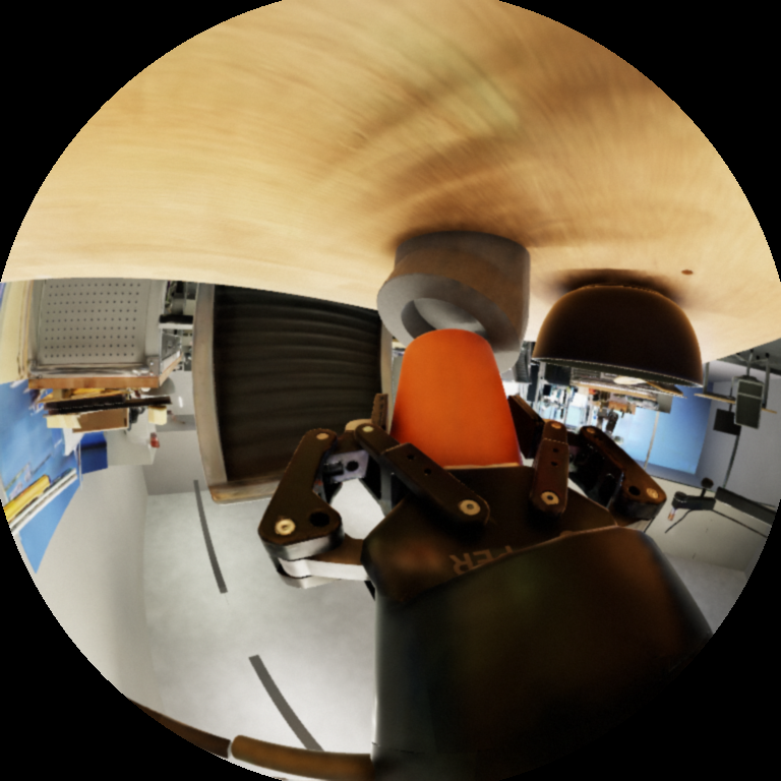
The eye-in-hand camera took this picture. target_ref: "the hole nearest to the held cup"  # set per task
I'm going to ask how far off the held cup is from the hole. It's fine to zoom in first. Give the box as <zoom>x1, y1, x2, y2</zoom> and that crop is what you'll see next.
<zoom>310, 210, 610, 510</zoom>
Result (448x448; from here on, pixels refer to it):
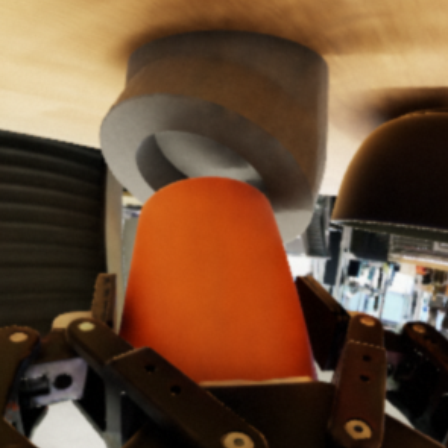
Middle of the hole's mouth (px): (200, 183)
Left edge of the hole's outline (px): (135, 153)
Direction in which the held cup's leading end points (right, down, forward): [0.04, -0.91, 0.41]
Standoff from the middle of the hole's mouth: 14.4 mm
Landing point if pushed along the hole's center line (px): (217, 186)

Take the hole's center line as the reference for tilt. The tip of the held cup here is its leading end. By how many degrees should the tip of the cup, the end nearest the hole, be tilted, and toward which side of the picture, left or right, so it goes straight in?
25° to the right

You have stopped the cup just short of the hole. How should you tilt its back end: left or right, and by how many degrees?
Left, 25°

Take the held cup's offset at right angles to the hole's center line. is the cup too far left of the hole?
no

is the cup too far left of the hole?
no

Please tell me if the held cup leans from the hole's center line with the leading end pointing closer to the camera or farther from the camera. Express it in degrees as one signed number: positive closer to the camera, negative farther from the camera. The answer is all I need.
-7

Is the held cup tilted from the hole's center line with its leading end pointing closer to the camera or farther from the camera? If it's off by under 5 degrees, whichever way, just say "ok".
Farther

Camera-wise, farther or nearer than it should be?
Nearer

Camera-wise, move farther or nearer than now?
Farther
